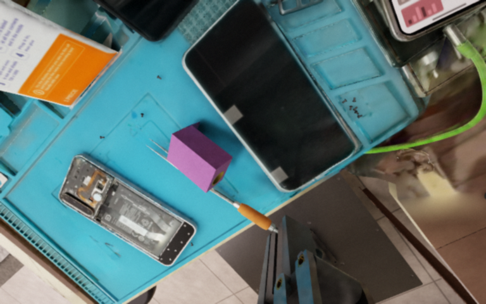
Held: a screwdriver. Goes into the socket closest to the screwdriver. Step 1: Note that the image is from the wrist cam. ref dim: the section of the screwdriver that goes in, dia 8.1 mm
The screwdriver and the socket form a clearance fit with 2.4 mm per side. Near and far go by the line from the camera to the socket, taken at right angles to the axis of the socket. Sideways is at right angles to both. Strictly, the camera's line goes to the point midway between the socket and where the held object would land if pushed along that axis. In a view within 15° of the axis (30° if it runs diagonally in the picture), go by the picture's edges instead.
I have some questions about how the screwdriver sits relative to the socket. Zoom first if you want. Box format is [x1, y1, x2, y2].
[180, 140, 280, 240]
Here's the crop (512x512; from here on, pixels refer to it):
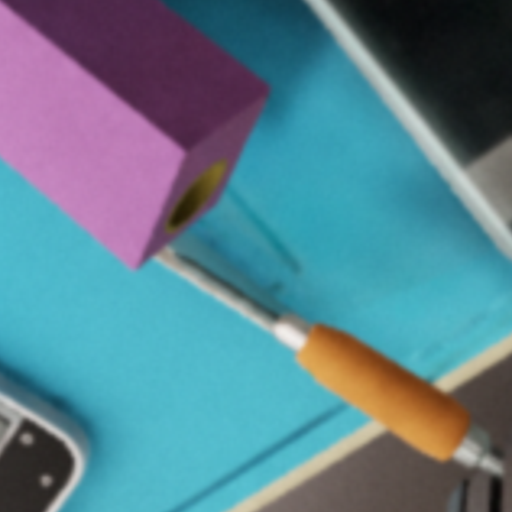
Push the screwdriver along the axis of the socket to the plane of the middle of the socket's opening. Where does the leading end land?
(158, 242)
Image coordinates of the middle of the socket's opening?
(196, 196)
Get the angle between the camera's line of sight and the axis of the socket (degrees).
76°
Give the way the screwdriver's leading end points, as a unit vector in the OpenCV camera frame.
[-0.85, -0.52, 0.07]
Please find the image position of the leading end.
(173, 254)
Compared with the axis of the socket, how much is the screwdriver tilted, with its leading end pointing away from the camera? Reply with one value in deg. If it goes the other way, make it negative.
-8
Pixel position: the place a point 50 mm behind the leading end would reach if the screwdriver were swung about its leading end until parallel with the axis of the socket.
(421, 464)
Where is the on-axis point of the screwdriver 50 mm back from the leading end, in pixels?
(439, 425)
